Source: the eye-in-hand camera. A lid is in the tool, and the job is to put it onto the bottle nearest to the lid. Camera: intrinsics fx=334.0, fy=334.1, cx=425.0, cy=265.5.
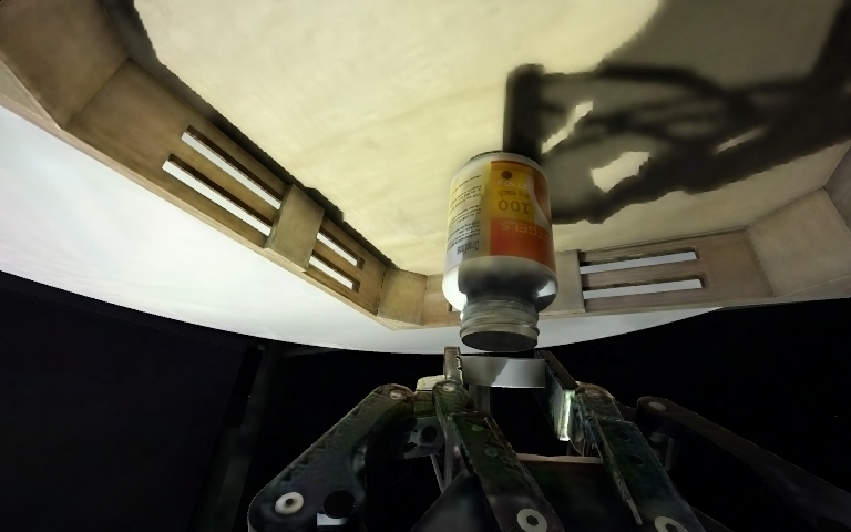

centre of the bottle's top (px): (498, 342)
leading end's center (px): (499, 357)
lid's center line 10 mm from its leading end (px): (499, 380)
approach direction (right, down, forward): [0.10, -0.87, 0.47]
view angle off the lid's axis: 89.3°
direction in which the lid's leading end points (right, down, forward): [0.04, -0.96, 0.27]
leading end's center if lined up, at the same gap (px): (498, 355)
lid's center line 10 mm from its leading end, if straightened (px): (499, 380)
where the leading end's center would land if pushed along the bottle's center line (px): (499, 344)
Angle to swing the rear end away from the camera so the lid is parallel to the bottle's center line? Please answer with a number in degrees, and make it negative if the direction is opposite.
-13.3
